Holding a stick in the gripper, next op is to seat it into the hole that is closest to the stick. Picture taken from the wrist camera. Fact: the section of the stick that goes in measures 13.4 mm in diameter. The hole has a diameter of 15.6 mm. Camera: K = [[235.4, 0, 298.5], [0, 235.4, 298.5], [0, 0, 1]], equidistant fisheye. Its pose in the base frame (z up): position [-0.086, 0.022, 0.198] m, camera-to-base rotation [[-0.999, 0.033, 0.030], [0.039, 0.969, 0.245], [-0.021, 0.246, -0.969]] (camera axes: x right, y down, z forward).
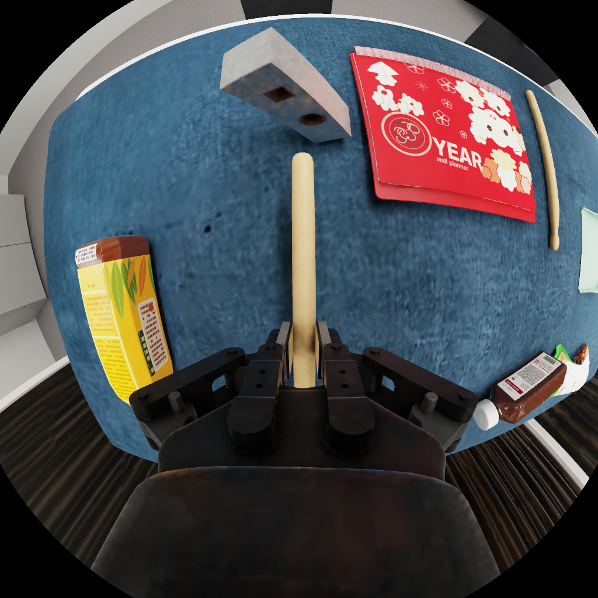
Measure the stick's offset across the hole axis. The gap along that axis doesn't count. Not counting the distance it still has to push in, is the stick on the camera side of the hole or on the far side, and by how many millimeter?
On the camera side, 9 mm.
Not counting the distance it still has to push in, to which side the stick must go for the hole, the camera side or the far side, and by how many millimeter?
To the far side, 9 mm.
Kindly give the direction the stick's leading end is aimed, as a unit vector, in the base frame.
[-0.03, -1.00, -0.01]
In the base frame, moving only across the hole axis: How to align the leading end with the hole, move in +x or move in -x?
-x
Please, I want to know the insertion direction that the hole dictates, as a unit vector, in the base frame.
[0.00, -1.00, 0.00]
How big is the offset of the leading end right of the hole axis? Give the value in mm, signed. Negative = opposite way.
-8
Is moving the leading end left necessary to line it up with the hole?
No
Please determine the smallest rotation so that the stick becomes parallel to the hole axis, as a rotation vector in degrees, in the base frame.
[0, 0, 1]
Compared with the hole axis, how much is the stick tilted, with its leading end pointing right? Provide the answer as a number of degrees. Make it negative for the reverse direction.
1
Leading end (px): (302, 153)
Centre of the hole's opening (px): (312, 119)
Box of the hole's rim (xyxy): [300, 114, 323, 124]
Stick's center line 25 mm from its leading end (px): (303, 190)
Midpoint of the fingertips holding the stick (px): (304, 339)
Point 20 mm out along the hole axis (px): (313, 144)
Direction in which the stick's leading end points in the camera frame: [-0.01, -0.97, -0.24]
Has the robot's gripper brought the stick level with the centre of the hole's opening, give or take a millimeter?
No
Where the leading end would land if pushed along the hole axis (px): (300, 114)
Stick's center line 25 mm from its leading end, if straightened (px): (304, 190)
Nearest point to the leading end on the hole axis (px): (314, 157)
